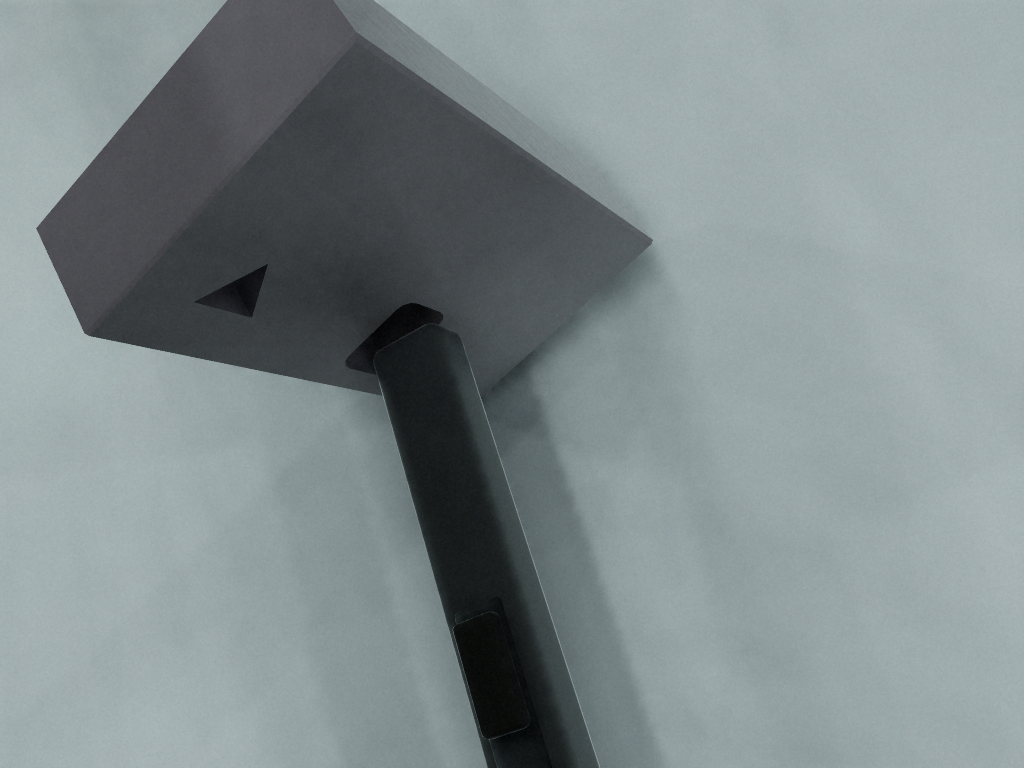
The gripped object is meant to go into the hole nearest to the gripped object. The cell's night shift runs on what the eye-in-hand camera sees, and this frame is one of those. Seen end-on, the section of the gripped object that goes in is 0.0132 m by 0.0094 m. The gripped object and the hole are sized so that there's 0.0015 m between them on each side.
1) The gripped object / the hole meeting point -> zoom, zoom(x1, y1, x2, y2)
zoom(180, 130, 700, 650)
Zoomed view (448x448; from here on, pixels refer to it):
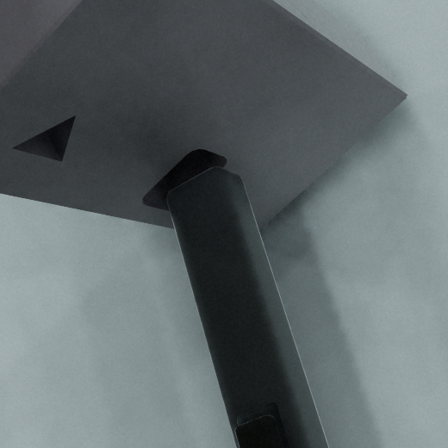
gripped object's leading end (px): (201, 181)
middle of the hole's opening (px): (185, 181)
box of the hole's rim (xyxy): [136, 146, 232, 212]
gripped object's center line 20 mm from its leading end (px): (231, 279)
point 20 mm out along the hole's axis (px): (236, 263)
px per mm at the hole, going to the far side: 2.6
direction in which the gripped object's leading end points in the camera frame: [-0.30, -0.88, 0.36]
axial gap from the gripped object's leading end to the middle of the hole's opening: 3.6 mm
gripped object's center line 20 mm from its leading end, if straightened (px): (255, 265)
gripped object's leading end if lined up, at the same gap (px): (193, 195)
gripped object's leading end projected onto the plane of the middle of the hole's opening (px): (192, 167)
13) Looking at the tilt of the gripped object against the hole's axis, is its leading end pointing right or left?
right
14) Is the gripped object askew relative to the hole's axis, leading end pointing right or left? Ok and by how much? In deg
14 deg right
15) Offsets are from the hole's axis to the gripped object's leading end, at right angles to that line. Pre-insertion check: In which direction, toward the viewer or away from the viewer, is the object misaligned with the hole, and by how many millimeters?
Toward the viewer, 2.9 mm
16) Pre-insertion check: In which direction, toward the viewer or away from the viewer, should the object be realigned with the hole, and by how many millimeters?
Away from the viewer, 2.9 mm
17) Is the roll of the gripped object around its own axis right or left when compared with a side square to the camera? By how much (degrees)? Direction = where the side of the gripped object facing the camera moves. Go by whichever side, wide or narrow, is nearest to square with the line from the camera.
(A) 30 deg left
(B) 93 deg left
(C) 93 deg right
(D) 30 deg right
A
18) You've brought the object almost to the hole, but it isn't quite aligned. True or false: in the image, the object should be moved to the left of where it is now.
True
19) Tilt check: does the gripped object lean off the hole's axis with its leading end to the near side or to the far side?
near side
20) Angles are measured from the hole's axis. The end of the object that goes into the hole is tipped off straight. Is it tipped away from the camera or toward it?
toward
